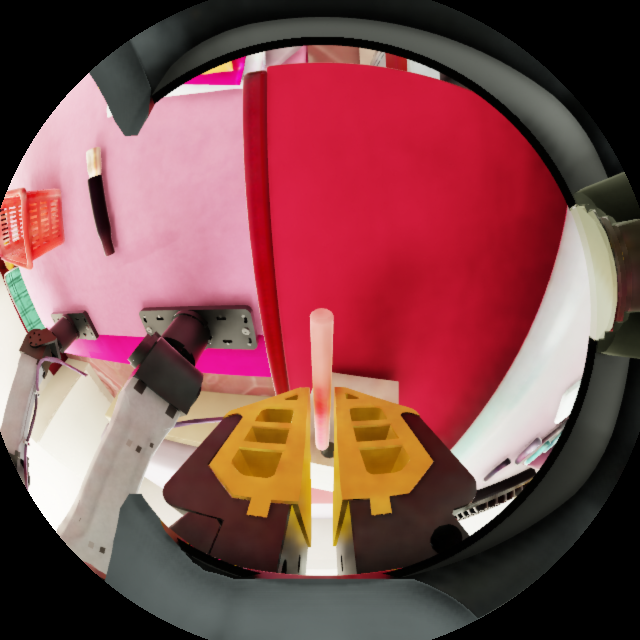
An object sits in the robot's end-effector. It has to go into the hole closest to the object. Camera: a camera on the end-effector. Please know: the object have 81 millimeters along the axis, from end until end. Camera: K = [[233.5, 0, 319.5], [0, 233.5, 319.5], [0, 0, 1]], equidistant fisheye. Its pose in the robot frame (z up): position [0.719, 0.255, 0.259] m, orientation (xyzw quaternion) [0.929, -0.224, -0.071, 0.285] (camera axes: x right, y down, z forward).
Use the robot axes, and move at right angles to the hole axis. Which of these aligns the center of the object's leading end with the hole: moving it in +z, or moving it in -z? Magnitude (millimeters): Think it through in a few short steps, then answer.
Move right ≈ 3.8 mm, along [0.89, -0.45, 0.04]
Move away from the camera ≈ -0.6 mm, along [0.04, -0.02, -1.00]
z: 3.8 × 0.04 + -0.6 × -1.0 = 0.8 mm
Final answer: 0.8 mm +z
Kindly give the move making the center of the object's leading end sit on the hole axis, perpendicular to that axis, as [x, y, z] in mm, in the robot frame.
[3.3, -1.7, 0.7]
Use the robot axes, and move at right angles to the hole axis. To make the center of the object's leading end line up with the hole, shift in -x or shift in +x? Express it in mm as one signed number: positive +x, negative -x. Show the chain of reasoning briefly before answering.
Move right ≈ 3.8 mm, along [0.89, -0.45, 0.04]
Move away from the camera ≈ -0.6 mm, along [0.04, -0.02, -1.00]
x: 3.8 × 0.89 + -0.6 × 0.04 = 3.4 mm
Final answer: 3.4
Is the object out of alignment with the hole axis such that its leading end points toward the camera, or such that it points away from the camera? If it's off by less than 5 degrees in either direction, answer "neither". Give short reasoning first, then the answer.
If it were straight, the object would be seen about 25° from end-on
It's seen about 27° from end-on
Its back end leans 27 - 25 = 2° away from the camera, so its leading end points toward the camera
Final answer: neither
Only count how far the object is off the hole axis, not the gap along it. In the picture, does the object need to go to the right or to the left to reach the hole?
It needs to go to the right.
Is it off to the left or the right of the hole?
left
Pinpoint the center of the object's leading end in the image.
(322, 444)
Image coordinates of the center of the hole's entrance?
(329, 449)
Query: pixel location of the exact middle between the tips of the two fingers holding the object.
(321, 394)
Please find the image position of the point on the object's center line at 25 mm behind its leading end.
(322, 420)
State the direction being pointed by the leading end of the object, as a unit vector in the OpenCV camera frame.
[0.01, 0.84, 0.54]
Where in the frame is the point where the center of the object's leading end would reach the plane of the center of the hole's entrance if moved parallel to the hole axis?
(322, 448)
